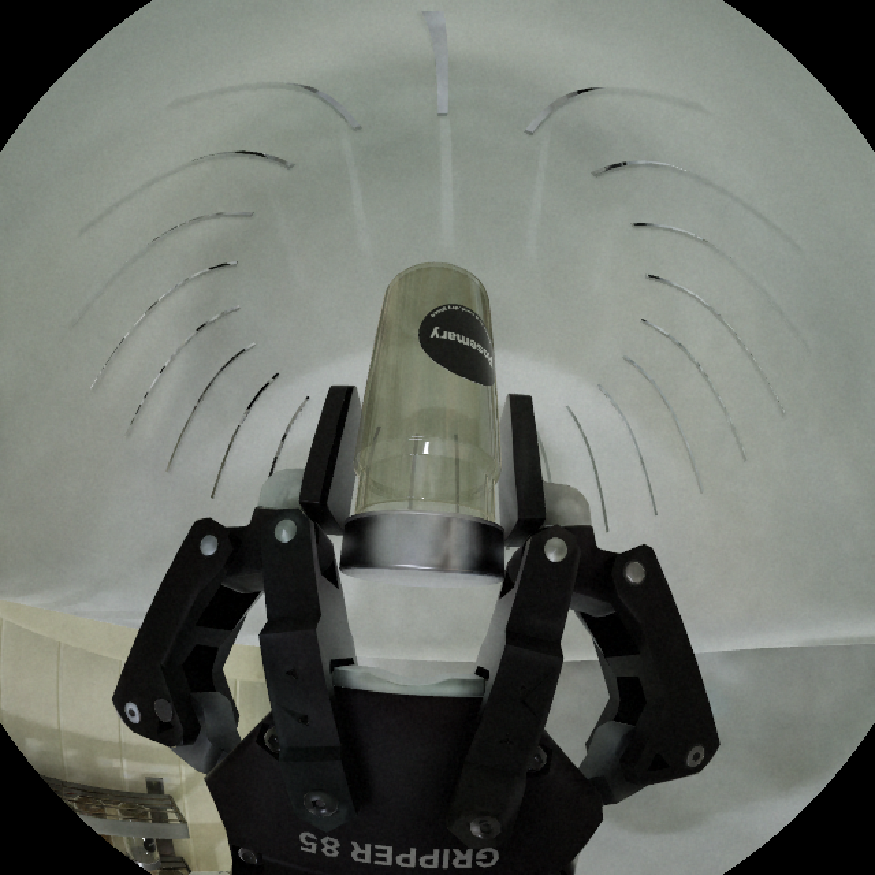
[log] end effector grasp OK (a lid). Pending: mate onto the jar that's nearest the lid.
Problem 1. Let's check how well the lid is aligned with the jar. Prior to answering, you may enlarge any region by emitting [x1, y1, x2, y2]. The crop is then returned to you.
[320, 450, 560, 690]
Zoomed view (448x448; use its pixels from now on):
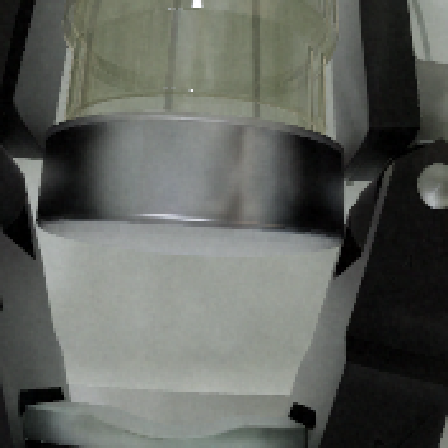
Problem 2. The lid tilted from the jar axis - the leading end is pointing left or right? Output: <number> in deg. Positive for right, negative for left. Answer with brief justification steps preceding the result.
Leading end at (194, 153)
10 mm back along its center line: (190, 219)
If it were straight, that would be at (191, 218)
The difference has a component of 0.3 px left
At about 6.91 px/mm, that's 0.3 / 6.91 = 0.0 mm
Its tail end leans asin(0.0 / 10) = 0° that way
So: 0
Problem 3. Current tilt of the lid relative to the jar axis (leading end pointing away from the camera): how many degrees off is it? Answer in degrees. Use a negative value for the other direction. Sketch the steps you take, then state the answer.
If it were straight, the lid would be seen about 76° from end-on
It's seen about 77° from end-on
Its tail end leans 77 - 76 = 1° farther from the camera, so its leading end points closer to the camera
So: -1
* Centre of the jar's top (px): (195, 134)
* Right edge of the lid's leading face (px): (342, 158)
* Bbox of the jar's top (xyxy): [64, 91, 326, 164]
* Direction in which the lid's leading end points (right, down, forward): [0.04, -0.88, 0.48]
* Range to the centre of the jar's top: 9.9 cm
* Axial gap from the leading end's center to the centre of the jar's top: 2.3 mm
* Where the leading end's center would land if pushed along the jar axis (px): (195, 138)
